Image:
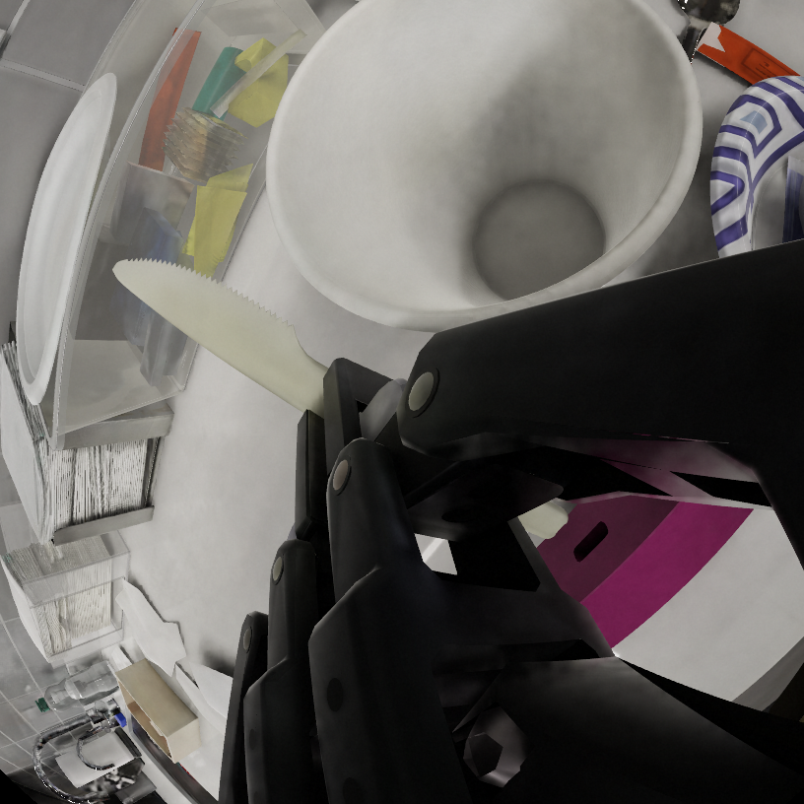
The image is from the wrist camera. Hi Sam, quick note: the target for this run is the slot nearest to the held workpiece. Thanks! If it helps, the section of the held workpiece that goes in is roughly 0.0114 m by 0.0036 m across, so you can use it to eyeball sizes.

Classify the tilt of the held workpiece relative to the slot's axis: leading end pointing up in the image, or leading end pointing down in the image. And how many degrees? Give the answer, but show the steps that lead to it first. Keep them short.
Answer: Leading end at (559, 527)
50 mm back along its center line: (411, 446)
If it were straight, that would be at (411, 447)
The difference has a component of 0.8 px up in the image
At about 4.01 px/mm, that's 0.8 / 4.01 = 0.2 mm
Its rear end leans asin(0.2 / 50) = 0° that way
=> 0 deg
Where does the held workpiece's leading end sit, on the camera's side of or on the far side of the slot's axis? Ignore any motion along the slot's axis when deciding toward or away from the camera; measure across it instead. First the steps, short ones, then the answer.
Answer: Leading end at (559, 527), slot at (590, 541)
Gap along the axis ≈ 17.2 mm
Pushed straight in, it lands at (597, 545)
Its miss has a component of 8.3 px towards the camera
Scale that way ≈ 2.01 px/mm
Offset = 8.3 / 2.01 = 4.1 mm
=> Camera's side
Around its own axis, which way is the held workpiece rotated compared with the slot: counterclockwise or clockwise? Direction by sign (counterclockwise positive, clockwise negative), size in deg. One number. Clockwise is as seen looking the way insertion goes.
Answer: -1
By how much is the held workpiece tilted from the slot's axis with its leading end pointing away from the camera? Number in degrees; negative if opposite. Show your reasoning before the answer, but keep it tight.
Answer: Leading end at (559, 527)
50 mm back along its center line: (411, 446)
If it were straight, that would be at (411, 447)
The difference has a component of 0.4 px away from the camera
At about 0.83 px/mm, that's 0.4 / 0.83 = 0.5 mm
Its rear end leans asin(0.5 / 50) = 1° that way, so its leading end points towards the camera
=> -1
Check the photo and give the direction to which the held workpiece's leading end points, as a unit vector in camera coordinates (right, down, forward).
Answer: [0.85, 0.52, 0.09]
